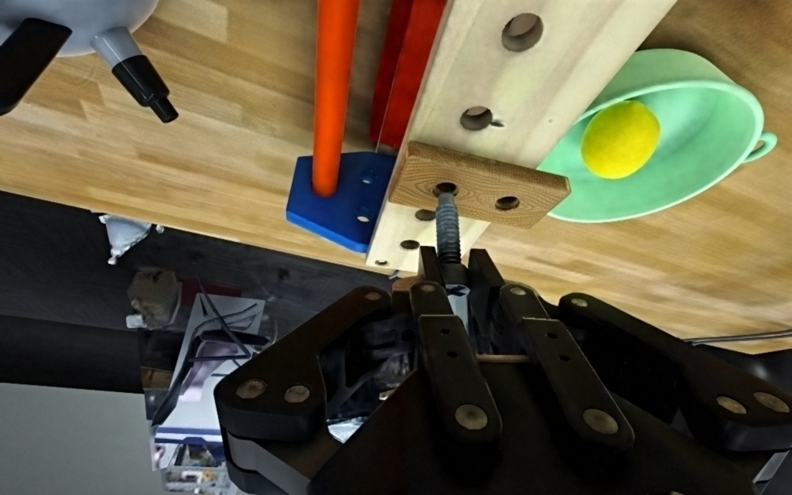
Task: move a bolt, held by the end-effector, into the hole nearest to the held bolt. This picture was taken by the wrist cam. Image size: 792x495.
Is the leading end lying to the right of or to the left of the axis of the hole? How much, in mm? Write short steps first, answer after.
Leading end at (446,196), hole at (445,190)
Gap along the axis ≈ 5.5 mm
Pushed straight in, it lands at (445,188)
Its miss has a component of 0.2 px right
Scale that way ≈ 1.93 px/mm
Offset = 0.2 / 1.93 = 0.1 mm
Answer: Right, 0.1 mm
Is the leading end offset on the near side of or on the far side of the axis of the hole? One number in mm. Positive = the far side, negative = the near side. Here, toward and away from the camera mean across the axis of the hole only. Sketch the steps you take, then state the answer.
Leading end at (446,196), hole at (445,190)
Gap along the axis ≈ 5.5 mm
Pushed straight in, it lands at (445,188)
Its miss has a component of 2.7 px to the near side
Scale that way ≈ 1.17 px/mm
Offset = 2.7 / 1.17 = 2.3 mm
Answer: -2.3
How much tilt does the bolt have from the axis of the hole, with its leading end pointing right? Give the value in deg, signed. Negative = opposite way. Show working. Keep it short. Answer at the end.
Leading end at (446,196)
50 mm back along its center line: (450,287)
If it were straight, that would be at (448,287)
The difference has a component of 1.8 px right
At about 2.24 px/mm, that's 1.8 / 2.24 = 0.8 mm
Its tail end leans asin(0.8 / 50) = 1° that way, so its leading end points left
Answer: -1
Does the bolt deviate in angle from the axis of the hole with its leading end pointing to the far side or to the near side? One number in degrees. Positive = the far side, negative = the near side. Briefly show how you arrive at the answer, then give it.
Leading end at (446,196)
50 mm back along its center line: (450,287)
If it were straight, that would be at (448,287)
The difference has a component of 0.2 px to the far side
At about 0.86 px/mm, that's 0.2 / 0.86 = 0.2 mm
Its tail end leans asin(0.2 / 50) = 0° that way
Answer: 0
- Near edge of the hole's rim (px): (445,183)
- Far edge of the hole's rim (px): (445,198)
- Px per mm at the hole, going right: 1.9
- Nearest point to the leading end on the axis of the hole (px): (445,199)
